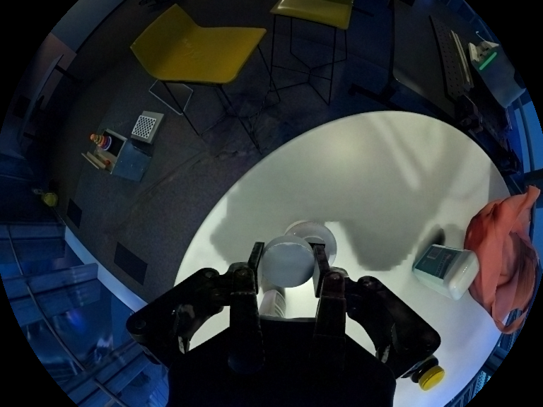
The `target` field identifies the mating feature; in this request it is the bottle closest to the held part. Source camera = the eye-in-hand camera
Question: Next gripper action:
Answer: Tilt the held part's rear end 19° toward the top of the picture, pivoting on its leading end. Shift the held part 19.6 mm to the right. Then slide it straight on.
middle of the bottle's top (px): [311, 255]
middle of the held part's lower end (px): [288, 258]
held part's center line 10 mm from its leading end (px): [288, 265]
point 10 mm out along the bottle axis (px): [313, 257]
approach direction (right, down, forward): [0.09, 0.06, 0.99]
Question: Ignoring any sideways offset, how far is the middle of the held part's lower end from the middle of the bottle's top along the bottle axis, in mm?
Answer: Can't tell exactly from nearly end-on: probably 3 to 21 mm. A look from the side would settle it.
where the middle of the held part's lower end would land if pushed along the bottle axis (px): [288, 254]
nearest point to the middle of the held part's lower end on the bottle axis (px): [313, 259]
